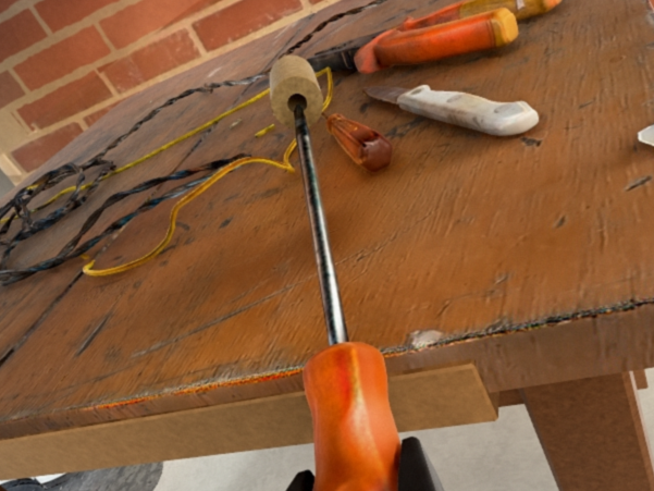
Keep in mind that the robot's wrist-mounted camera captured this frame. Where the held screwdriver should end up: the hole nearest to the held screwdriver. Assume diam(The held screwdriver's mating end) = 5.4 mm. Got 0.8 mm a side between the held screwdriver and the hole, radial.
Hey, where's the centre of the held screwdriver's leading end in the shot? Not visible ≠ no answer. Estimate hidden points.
(298, 105)
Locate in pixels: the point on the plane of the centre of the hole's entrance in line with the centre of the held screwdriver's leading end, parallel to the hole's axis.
(297, 104)
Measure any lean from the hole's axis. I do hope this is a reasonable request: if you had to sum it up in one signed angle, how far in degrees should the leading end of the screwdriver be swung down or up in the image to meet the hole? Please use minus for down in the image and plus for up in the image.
-22°
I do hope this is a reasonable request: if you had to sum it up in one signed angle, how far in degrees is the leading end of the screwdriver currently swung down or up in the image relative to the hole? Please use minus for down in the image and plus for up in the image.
+22°
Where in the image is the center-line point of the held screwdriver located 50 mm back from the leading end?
(315, 204)
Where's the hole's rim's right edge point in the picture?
(307, 103)
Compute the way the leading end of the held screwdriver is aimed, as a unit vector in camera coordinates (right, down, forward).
[-0.17, -0.81, 0.56]
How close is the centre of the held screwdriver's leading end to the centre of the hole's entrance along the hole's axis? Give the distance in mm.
Can't tell exactly when looking along the axis: roughly 0 to 18 mm. A side view would settle it.
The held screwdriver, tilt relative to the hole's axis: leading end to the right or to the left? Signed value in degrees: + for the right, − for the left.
-2
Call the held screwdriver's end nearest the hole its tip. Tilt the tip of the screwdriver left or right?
Right
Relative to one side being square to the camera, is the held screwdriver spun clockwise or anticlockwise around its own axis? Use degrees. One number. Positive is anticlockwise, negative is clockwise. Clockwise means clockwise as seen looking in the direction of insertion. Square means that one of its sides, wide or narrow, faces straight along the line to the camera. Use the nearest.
7
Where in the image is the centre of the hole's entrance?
(297, 103)
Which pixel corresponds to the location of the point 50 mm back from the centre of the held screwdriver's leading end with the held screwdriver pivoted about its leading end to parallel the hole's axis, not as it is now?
(307, 148)
